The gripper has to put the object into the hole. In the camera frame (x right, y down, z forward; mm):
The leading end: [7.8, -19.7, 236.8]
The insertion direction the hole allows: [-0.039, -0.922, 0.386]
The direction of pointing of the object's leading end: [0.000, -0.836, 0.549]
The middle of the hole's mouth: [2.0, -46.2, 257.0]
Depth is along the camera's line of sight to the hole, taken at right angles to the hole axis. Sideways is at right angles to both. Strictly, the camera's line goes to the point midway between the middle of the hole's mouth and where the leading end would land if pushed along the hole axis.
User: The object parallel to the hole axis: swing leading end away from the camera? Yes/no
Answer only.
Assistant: No
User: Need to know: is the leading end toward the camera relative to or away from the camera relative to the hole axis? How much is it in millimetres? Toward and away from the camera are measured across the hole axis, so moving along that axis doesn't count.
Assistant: Toward, 8.1 mm
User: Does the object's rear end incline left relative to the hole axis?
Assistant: Yes
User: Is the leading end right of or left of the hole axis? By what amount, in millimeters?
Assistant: Right, 5.0 mm
